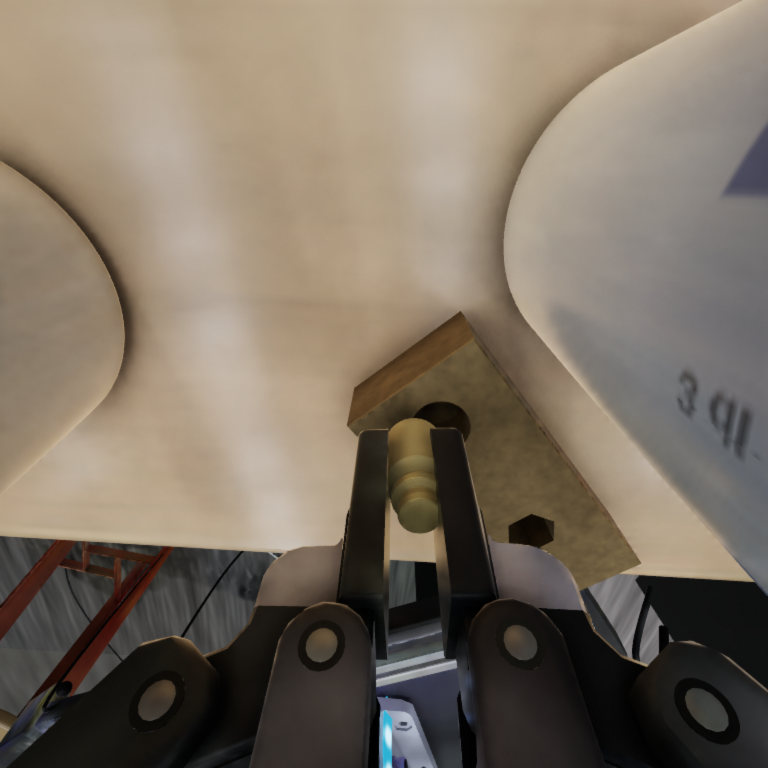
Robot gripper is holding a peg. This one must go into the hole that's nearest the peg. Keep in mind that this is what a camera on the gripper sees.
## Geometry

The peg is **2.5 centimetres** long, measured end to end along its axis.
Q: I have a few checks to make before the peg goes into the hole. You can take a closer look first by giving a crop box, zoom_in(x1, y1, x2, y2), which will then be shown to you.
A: zoom_in(310, 350, 540, 580)
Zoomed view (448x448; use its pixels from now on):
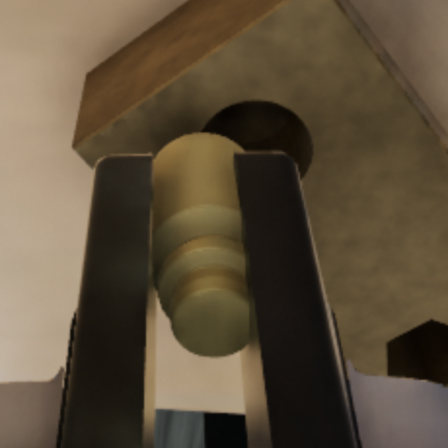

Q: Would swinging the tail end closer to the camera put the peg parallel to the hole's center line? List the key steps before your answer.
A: If it were straight, the peg would be seen about 34° from end-on
It's seen about 32° from end-on
Its tail end leans 34 - 32 = 2° closer to the camera, so its leading end points farther from the camera
So: no

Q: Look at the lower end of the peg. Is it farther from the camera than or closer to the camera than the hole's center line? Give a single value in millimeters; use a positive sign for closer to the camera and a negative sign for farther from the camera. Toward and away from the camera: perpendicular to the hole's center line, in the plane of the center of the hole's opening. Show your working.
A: Leading end at (202, 178), hole at (254, 152)
Gap along the axis ≈ 8.2 mm
Pushed straight in, it lands at (199, 142)
Its miss has a component of 15.7 px closer to the camera
Scale that way ≈ 6.46 px/mm
Offset = 15.7 / 6.46 = 2.4 mm
So: 2.4

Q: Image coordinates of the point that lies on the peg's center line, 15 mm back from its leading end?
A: (206, 254)

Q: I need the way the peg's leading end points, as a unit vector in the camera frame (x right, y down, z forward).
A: [0.03, -0.41, 0.91]

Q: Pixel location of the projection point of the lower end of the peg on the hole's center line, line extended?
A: (261, 187)

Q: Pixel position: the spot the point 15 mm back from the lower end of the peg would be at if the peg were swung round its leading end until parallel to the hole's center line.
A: (207, 258)
